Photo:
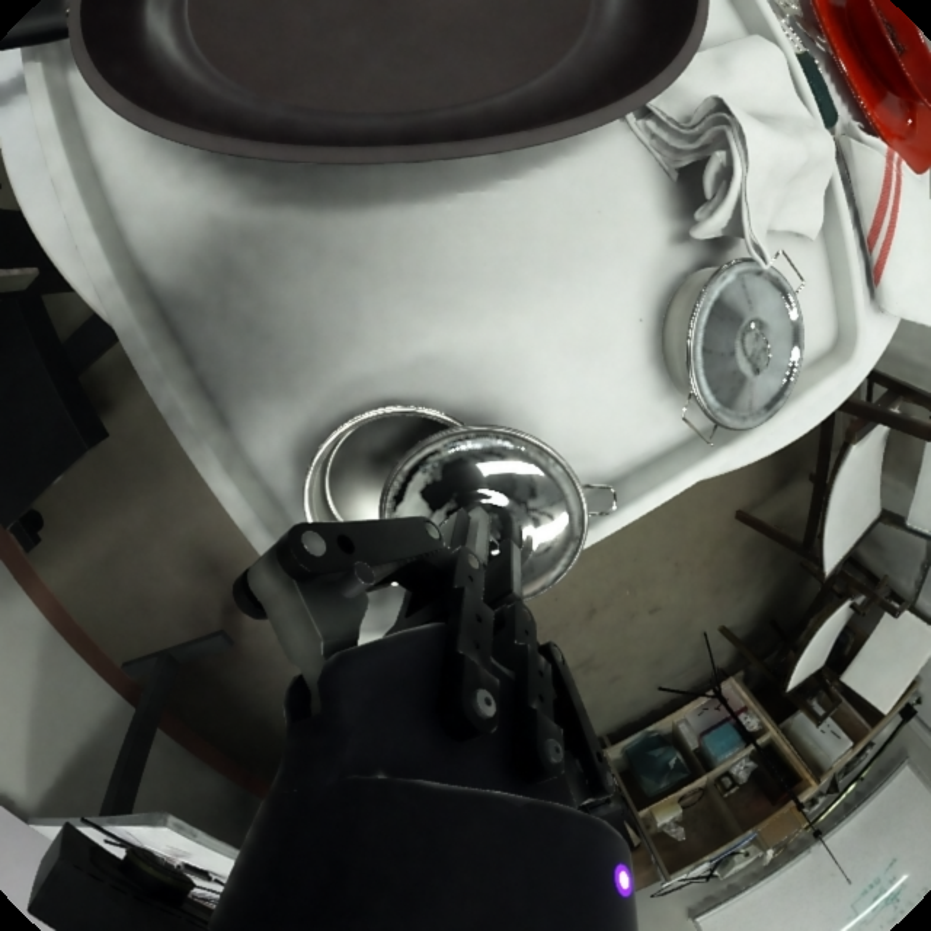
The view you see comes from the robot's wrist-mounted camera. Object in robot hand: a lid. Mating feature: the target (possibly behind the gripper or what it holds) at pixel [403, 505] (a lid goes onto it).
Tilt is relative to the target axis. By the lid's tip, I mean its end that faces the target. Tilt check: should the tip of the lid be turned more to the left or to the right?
left
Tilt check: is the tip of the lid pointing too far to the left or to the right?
right
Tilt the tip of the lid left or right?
Left
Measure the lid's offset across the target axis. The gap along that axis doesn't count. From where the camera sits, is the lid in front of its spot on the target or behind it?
behind
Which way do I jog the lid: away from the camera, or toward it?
toward
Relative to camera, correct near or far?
Near
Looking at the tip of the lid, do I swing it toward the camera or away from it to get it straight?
Toward
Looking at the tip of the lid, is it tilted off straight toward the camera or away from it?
Away
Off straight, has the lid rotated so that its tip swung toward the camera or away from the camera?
Away from the camera
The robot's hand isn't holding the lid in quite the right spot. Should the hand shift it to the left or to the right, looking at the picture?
It should shift it to the left.
